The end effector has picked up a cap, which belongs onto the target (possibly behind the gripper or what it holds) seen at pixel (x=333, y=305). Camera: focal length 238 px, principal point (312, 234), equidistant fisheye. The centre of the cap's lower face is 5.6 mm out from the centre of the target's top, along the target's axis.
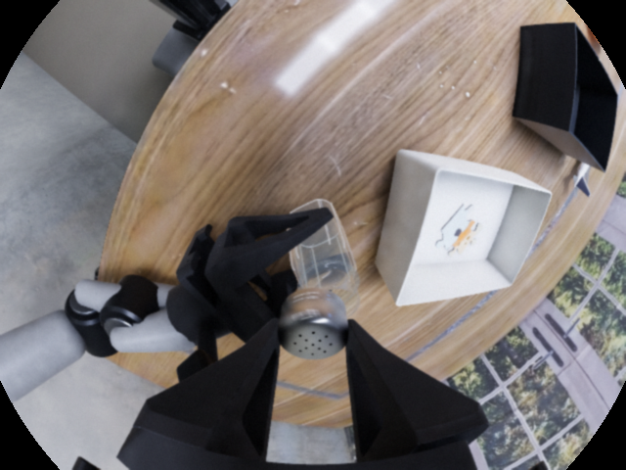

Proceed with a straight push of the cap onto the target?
Not yet. Tilt the cap's rear end 6° right and 6° farther from the camera, pivoting on its leading end. Shift the cap 11.1 mm right and 3.6 mm farther from the camera. Then push it straight on.
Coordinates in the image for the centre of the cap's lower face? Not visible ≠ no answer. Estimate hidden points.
(313, 312)
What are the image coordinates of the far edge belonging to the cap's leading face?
(318, 333)
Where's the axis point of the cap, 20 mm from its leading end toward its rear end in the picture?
(313, 342)
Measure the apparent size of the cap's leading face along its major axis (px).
64 px
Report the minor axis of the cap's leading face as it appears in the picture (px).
46 px
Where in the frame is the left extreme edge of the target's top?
(306, 310)
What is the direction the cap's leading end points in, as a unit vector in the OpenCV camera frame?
[0.01, -0.43, 0.90]
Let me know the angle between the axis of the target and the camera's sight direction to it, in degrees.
48°
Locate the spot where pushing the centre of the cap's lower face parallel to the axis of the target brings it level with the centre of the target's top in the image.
(312, 304)
